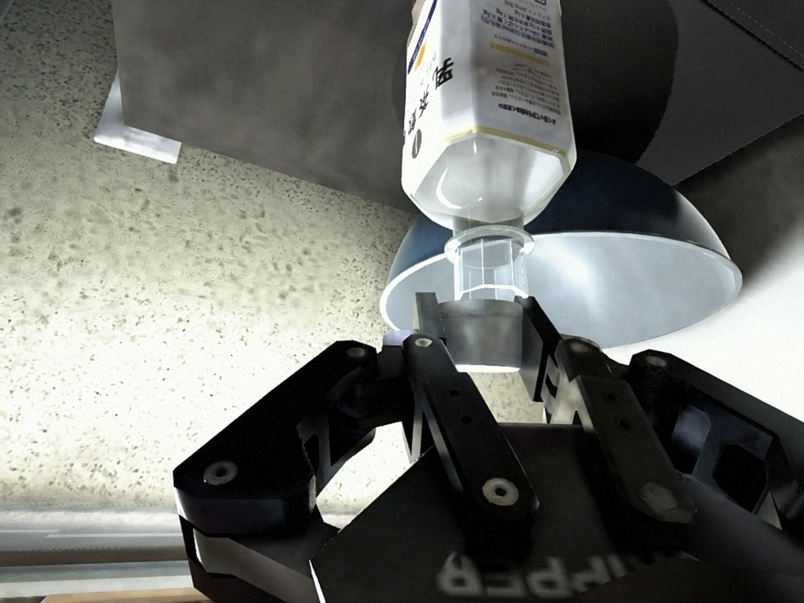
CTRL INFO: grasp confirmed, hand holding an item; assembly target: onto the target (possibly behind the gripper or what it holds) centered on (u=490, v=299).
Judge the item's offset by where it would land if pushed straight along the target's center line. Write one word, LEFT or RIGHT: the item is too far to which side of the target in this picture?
LEFT
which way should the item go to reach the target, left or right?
right
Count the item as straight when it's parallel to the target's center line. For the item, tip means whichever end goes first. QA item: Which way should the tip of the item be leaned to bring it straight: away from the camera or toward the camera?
The tip should be leaned 9.9° away from the camera.
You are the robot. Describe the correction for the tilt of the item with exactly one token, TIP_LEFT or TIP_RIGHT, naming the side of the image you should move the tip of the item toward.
TIP_LEFT
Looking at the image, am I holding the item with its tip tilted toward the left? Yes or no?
No
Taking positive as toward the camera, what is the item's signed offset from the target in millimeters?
+3 mm
